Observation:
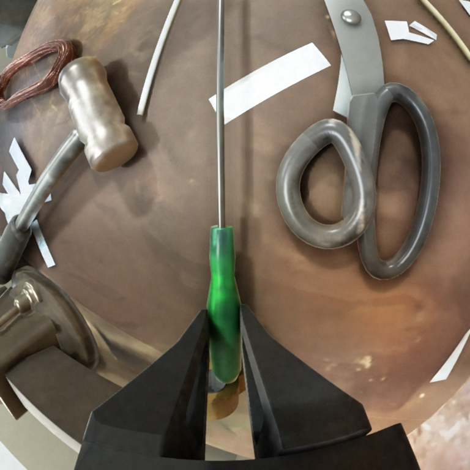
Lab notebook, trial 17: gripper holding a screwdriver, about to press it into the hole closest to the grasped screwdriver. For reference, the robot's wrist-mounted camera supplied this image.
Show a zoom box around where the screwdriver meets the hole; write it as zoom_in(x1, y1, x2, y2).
zoom_in(160, 280, 290, 410)
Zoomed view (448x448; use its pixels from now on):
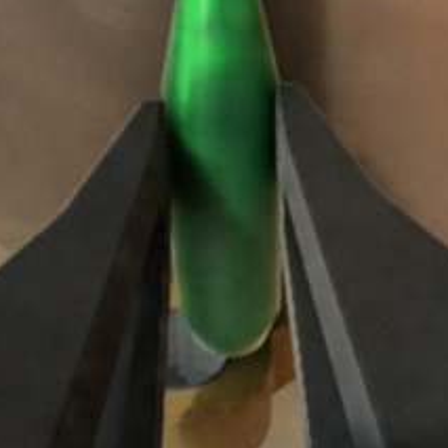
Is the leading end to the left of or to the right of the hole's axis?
Right
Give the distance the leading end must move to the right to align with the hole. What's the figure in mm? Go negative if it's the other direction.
-9.6
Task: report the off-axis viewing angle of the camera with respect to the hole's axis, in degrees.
39.8
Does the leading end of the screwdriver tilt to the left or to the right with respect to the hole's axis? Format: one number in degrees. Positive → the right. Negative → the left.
1.0
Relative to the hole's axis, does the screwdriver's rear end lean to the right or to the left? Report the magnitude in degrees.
1.0 degrees left
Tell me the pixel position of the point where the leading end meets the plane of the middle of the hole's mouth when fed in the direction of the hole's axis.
(230, 338)
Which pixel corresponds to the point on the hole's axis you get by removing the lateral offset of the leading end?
(175, 343)
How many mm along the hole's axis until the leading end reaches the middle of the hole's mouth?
1.3 mm
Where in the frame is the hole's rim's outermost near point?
(176, 387)
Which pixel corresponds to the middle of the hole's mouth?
(175, 347)
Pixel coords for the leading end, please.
(230, 333)
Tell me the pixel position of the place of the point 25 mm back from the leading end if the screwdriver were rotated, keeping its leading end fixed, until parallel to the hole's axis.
(229, 231)
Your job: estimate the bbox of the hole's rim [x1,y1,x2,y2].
[124, 312, 227, 386]
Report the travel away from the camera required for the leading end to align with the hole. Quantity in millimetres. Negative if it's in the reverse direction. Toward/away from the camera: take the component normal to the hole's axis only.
-1.9
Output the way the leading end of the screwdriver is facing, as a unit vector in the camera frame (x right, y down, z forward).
[0.01, 0.97, 0.26]
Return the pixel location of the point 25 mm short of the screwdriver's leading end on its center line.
(226, 231)
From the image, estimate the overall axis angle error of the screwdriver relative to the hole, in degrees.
1.0
